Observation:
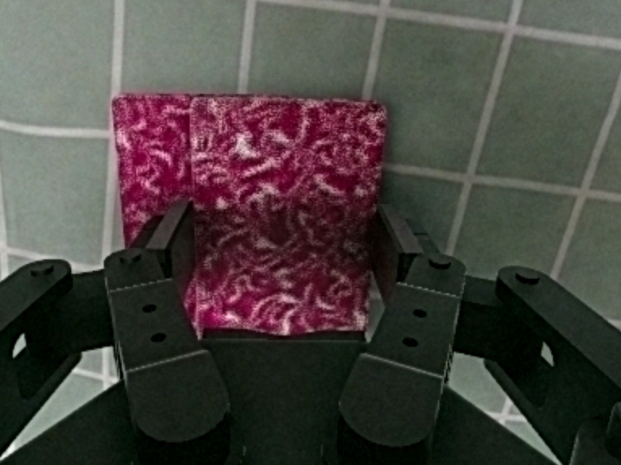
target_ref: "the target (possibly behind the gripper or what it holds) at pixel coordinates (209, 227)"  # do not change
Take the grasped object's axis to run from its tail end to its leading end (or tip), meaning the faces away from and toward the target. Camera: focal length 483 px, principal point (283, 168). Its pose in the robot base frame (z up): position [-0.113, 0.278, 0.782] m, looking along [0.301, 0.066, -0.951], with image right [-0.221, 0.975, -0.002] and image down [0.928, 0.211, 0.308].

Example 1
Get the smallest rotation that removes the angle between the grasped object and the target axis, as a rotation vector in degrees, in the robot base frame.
[0, 1, 0]

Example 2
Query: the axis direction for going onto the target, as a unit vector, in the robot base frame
[0.00, 0.00, -1.00]

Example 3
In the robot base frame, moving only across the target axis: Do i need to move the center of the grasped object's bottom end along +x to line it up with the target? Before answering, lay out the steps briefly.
Move right ≈ -24.6 mm, along [-0.04, 1.00, 0.00]
Move farther from the camera ≈ 4.4 mm, along [1.00, 0.04, 0.00]
x: -24.6 × -0.04 + 4.4 × 1.0 = 5.4 mm
So: Yes

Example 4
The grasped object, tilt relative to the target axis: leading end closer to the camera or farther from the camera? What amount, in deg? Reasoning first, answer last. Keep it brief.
If it were straight, the grasped object would be seen about 26° from end-on
It's seen about 25° from end-on
Its tail end leans 26 - 25 = 1° closer to the camera, so its leading end points farther from the camera
So: 1° farther

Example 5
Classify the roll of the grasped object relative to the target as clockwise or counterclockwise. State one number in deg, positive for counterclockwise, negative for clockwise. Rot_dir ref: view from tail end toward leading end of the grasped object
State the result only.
0

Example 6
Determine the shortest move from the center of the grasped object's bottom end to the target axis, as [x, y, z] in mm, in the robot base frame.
[5.4, -24.4, 0.0]

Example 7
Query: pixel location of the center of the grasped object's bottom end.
(284, 232)

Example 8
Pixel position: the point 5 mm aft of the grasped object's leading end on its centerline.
(283, 239)

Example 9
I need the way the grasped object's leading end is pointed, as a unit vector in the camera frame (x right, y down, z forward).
[0.00, -0.29, 0.96]

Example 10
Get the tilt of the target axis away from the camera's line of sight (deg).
26

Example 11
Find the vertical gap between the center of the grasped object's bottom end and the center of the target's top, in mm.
3.6

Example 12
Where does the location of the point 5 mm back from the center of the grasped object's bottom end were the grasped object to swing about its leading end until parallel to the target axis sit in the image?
(283, 239)

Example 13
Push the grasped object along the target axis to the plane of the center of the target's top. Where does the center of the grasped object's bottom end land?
(284, 227)
